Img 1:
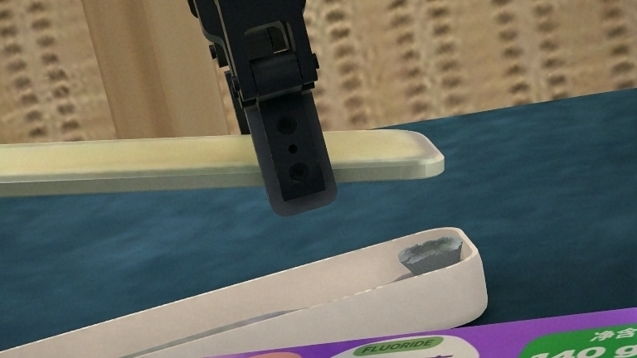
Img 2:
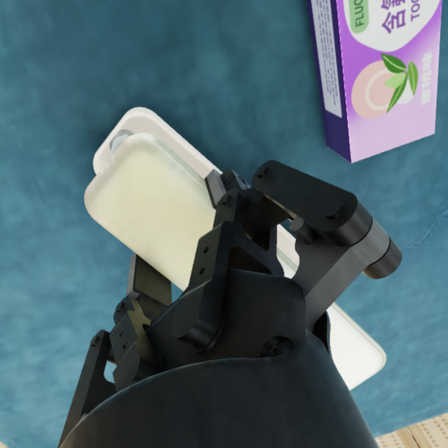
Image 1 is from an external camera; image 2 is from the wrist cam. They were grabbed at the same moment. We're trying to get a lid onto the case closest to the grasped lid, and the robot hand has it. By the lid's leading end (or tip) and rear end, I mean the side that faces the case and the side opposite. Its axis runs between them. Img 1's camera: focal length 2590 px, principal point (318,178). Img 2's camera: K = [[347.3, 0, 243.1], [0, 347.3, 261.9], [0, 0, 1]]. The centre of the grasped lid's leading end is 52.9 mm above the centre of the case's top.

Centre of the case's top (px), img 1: (193,318)
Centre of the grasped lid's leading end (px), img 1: (140,172)
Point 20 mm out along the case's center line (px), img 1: (177,263)
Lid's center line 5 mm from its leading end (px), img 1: (139,158)
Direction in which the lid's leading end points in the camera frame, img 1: [0.01, 0.97, 0.23]
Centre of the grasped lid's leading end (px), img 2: (252,287)
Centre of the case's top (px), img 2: (234,235)
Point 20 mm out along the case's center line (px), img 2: (240,250)
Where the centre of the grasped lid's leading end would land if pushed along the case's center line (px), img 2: (236,240)
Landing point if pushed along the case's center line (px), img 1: (181,319)
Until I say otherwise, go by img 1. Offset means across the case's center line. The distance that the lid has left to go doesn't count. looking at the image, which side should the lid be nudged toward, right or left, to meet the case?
right
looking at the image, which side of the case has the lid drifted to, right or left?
left
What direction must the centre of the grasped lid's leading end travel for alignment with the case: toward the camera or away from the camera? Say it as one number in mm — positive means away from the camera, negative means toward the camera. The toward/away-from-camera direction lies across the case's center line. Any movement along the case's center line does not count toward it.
-2.3
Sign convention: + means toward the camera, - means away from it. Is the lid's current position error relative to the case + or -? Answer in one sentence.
The error is -.
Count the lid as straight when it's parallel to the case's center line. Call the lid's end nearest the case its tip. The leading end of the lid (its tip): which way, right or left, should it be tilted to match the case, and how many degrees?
Right, 14°
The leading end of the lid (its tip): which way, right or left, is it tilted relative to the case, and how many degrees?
Left, 14°
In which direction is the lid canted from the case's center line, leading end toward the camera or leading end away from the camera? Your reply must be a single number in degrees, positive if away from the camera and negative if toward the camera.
0
